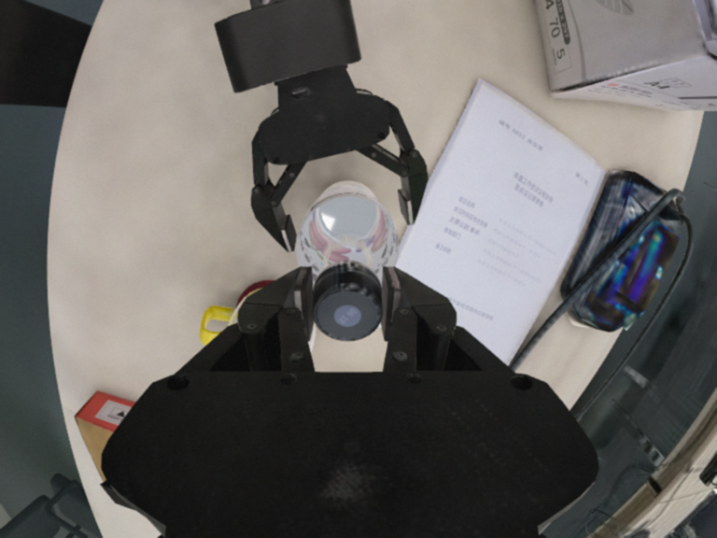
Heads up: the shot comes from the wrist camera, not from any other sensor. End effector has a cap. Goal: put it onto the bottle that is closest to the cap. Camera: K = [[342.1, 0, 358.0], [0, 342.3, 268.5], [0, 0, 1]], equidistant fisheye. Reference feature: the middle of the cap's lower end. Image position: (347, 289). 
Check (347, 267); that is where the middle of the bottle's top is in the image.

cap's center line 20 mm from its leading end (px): (347, 315)
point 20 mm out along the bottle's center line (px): (347, 281)
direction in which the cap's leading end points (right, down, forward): [-0.03, -0.49, 0.87]
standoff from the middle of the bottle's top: 17.5 mm
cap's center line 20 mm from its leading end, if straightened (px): (347, 307)
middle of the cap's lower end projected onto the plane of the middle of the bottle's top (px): (347, 277)
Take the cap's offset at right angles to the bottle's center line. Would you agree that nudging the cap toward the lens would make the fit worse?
No
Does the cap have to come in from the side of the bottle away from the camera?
Yes
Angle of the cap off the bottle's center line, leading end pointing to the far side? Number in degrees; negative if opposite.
-11.0
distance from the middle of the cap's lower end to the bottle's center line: 5.1 mm
